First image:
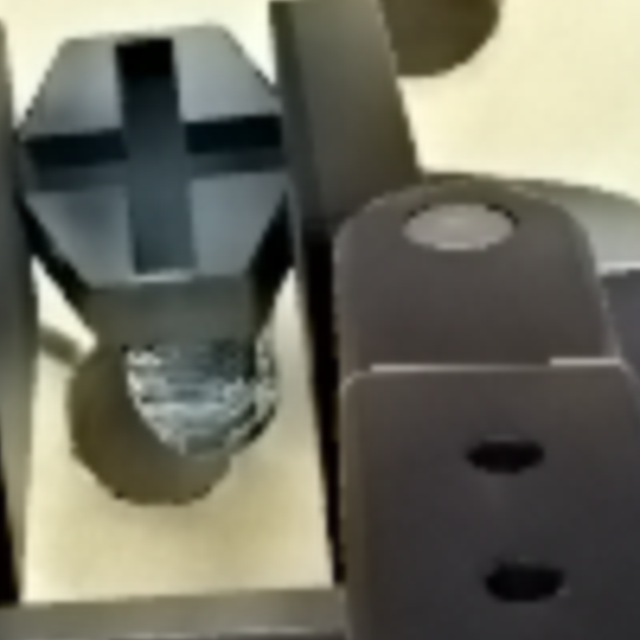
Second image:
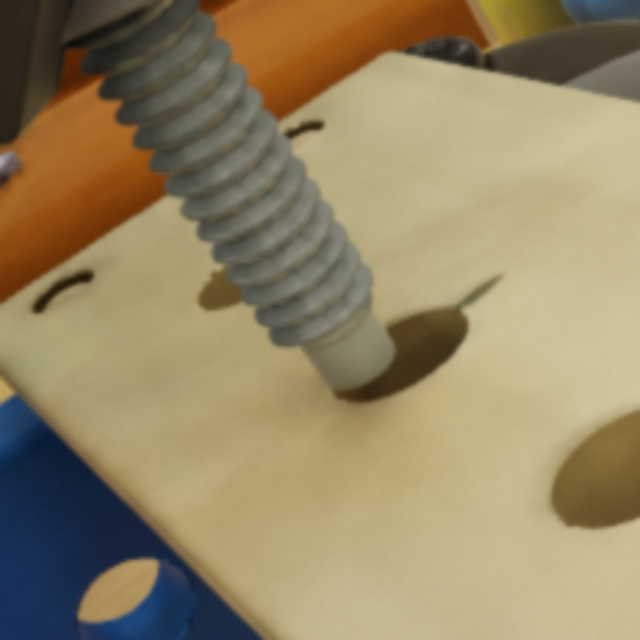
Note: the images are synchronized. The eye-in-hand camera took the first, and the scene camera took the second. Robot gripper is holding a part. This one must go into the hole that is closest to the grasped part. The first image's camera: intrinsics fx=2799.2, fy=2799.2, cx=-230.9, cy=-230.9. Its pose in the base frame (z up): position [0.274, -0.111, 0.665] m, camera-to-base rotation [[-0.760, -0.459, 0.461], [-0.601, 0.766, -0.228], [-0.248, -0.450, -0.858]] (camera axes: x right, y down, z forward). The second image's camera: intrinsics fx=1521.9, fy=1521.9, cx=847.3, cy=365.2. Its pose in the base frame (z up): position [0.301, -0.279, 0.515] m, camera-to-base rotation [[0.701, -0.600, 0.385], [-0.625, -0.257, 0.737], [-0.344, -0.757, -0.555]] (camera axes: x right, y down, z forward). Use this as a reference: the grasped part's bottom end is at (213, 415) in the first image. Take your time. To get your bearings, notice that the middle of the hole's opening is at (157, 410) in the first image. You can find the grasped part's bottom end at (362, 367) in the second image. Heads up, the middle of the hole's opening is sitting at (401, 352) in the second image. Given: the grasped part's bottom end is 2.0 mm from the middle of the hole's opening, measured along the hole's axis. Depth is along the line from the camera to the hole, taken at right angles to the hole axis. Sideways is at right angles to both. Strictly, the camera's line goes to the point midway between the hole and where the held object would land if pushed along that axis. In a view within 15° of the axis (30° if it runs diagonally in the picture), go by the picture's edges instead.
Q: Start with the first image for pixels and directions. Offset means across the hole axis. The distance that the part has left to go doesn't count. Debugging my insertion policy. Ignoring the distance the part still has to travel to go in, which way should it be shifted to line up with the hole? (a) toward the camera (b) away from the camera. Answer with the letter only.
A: b
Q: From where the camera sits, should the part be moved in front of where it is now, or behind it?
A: behind
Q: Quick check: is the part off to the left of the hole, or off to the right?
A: It's off to the right.
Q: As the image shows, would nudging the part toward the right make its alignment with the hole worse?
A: Yes
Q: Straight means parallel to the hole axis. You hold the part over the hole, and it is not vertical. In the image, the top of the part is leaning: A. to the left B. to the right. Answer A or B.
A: B
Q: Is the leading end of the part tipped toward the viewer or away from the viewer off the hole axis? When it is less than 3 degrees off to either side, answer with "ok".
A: ok
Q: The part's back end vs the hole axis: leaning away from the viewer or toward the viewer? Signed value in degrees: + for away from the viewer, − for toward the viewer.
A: 2
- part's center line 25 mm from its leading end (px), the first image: (187, 302)
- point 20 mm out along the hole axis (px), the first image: (121, 339)
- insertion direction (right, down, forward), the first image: [0.25, 0.45, 0.86]
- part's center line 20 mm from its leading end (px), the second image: (251, 200)
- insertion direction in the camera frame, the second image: [0.34, 0.76, 0.56]
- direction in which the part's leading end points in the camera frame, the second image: [0.29, 0.74, 0.61]
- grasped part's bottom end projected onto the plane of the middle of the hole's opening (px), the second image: (373, 383)
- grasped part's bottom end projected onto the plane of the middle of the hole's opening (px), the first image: (216, 421)
